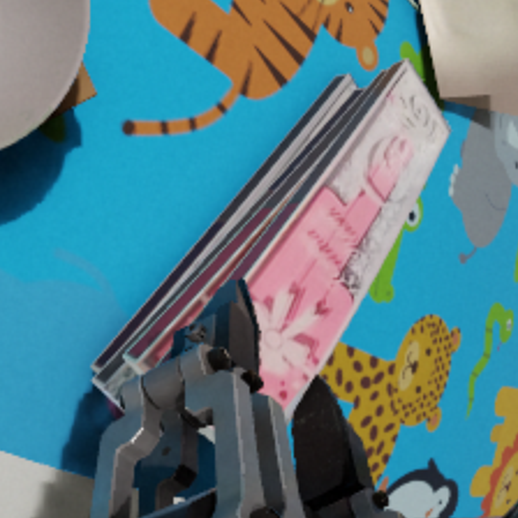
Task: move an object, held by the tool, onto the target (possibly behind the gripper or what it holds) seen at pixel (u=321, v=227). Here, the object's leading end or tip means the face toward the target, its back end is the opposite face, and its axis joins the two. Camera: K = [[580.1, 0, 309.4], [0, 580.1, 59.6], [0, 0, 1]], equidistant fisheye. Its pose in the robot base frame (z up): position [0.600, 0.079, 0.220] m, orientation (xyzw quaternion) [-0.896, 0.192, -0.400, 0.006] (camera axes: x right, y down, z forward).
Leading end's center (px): (332, 226)
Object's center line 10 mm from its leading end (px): (349, 223)
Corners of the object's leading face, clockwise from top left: (390, 64), (434, 135), (236, 464), (143, 378)
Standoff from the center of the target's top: 15 mm
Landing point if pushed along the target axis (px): (306, 225)

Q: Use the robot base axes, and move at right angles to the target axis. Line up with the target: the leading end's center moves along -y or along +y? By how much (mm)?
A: -y, 6 mm

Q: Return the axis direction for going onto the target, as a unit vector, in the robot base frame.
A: [0.00, 0.00, -1.00]

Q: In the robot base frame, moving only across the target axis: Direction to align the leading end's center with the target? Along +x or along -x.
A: +x

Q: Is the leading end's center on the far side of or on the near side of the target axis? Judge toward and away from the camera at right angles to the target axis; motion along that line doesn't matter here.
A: Near side

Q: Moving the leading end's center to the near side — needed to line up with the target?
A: No

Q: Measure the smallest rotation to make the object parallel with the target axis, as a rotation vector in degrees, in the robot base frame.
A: [8, -5, 0]

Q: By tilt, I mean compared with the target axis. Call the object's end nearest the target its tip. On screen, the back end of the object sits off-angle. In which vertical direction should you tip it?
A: Down

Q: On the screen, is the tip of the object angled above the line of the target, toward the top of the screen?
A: No
